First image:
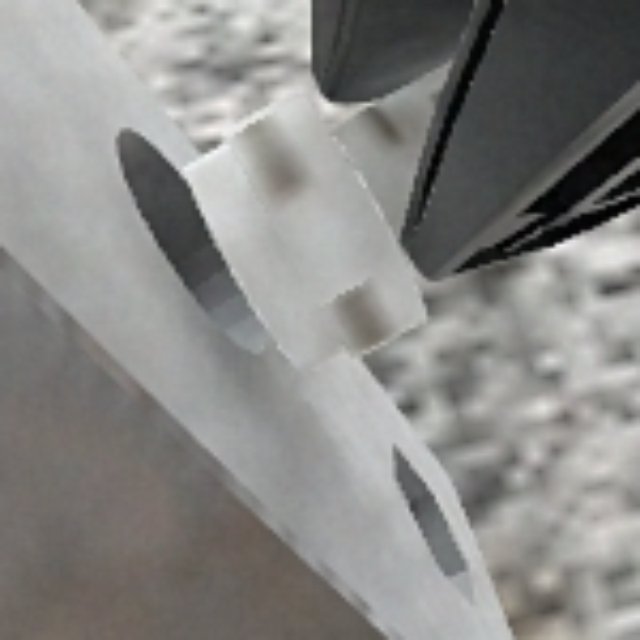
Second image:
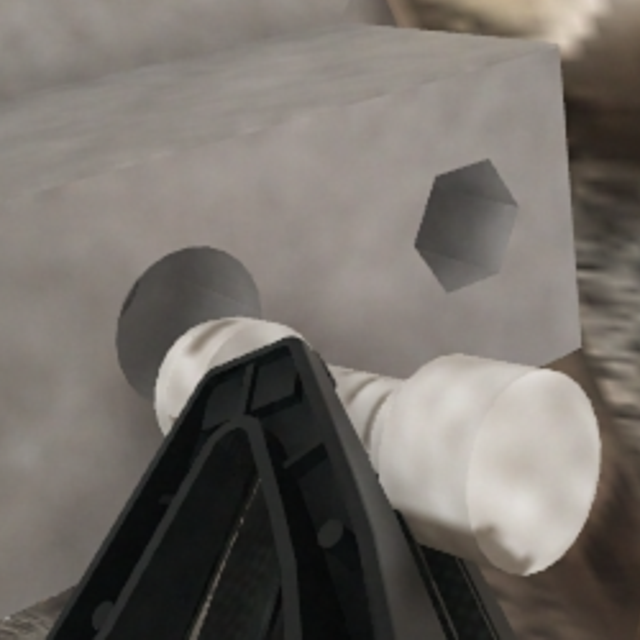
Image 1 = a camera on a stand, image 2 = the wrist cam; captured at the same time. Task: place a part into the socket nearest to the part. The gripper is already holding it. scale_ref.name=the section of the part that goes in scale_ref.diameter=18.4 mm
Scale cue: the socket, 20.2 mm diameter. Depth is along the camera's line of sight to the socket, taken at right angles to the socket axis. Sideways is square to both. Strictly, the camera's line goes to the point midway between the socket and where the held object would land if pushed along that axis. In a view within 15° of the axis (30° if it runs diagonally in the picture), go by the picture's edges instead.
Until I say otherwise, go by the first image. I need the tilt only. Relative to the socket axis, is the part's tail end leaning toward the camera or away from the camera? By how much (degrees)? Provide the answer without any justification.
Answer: Away, 8°
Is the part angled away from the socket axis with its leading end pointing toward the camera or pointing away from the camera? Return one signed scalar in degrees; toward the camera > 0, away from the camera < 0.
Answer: 8
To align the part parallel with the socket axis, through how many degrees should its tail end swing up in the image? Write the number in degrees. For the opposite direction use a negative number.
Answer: 2
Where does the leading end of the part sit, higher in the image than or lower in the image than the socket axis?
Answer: Lower
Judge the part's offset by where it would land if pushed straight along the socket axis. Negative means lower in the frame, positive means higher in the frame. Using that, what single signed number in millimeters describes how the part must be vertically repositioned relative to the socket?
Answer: +4.0 mm
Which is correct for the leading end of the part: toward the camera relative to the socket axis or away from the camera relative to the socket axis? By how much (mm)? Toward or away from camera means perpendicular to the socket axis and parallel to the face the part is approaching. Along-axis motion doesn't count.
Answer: Toward, 6.2 mm
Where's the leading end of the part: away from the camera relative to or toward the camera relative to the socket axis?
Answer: Toward
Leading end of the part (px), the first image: (238, 274)
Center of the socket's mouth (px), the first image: (194, 238)
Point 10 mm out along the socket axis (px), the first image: (303, 170)
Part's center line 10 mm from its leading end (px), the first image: (361, 204)
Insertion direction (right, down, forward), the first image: [-0.83, 0.50, 0.25]
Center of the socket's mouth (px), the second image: (191, 327)
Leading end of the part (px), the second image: (211, 389)
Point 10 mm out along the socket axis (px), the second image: (234, 348)
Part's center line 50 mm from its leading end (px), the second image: (520, 467)
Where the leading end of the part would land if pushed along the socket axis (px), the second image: (200, 382)
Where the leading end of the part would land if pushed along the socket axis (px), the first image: (205, 294)
